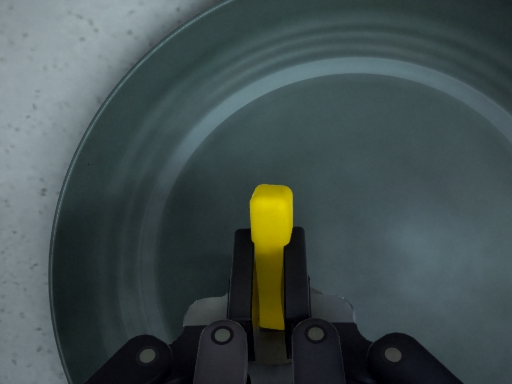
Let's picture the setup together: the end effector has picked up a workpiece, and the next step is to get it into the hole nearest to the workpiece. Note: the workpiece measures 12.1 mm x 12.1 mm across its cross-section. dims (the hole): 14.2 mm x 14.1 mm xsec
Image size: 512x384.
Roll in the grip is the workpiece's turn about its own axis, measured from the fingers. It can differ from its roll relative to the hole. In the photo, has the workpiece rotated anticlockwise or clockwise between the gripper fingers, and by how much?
It has rotated 10° clockwise between the fingers.

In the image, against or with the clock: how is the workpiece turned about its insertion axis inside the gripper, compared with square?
with the clock

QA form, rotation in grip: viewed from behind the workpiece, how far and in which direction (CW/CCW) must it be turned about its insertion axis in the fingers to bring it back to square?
10° CCW

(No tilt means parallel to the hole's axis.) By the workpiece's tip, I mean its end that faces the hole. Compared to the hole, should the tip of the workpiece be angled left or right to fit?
Right.

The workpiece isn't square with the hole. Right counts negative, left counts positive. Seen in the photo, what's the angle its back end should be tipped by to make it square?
3°

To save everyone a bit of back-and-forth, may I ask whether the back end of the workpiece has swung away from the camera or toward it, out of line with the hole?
Toward

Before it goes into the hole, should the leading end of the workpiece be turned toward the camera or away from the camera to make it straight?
toward

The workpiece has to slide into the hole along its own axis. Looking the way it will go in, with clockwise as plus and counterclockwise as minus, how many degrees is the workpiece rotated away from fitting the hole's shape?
+9°

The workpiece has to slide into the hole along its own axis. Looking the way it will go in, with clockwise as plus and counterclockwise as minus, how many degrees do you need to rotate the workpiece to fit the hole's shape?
-9°

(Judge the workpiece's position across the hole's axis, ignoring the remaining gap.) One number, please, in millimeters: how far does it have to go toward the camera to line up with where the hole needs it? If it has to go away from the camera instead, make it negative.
-3.7 mm

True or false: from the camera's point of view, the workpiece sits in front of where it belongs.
True

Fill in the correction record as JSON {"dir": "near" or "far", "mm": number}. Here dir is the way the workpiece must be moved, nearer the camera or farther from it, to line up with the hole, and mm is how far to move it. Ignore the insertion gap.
{"dir": "far", "mm": 3.7}
